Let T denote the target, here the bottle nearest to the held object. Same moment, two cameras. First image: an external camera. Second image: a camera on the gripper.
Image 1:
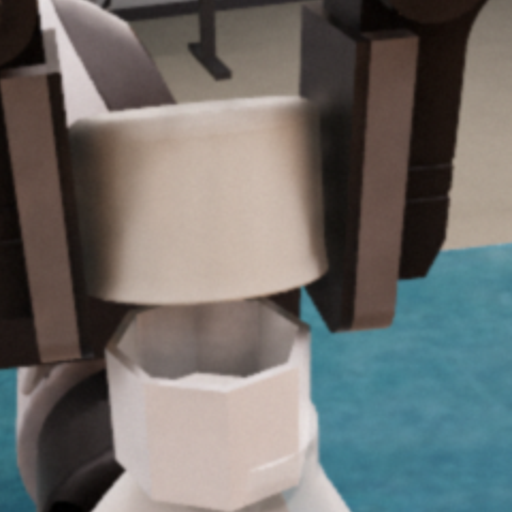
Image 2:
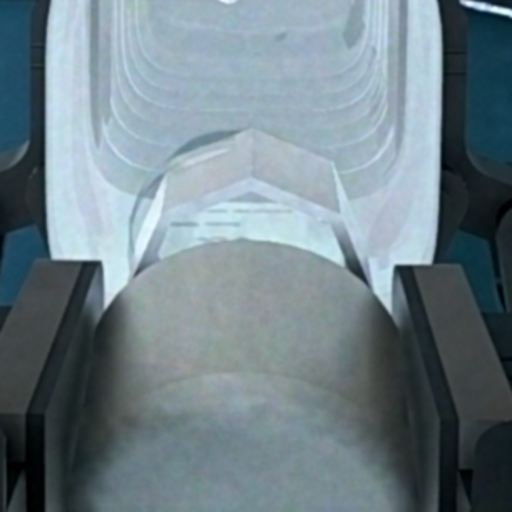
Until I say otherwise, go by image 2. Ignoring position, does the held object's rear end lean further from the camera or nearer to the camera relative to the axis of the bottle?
further
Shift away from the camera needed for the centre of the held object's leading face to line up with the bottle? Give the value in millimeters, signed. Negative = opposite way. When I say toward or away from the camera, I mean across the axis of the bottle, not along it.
-5.0
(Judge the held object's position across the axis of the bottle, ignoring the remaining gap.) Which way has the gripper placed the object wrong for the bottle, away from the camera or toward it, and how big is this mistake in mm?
Away from the camera, 5.0 mm.
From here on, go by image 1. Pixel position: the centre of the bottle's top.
(207, 336)
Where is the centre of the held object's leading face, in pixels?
(200, 274)
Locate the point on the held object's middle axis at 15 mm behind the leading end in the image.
(192, 158)
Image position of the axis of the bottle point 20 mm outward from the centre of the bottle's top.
(201, 190)
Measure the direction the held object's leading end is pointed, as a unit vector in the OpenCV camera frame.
[0.10, 0.97, 0.23]
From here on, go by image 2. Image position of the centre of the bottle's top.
(249, 300)
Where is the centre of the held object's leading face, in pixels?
(247, 374)
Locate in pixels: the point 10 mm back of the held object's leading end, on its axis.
(245, 446)
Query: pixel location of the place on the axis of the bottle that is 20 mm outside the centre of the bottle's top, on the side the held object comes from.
(247, 391)
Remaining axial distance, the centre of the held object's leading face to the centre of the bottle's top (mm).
6.5 mm
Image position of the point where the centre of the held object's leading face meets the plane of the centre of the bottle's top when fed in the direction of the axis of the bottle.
(247, 346)
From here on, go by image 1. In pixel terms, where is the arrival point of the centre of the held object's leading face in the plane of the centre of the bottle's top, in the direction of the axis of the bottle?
(202, 318)
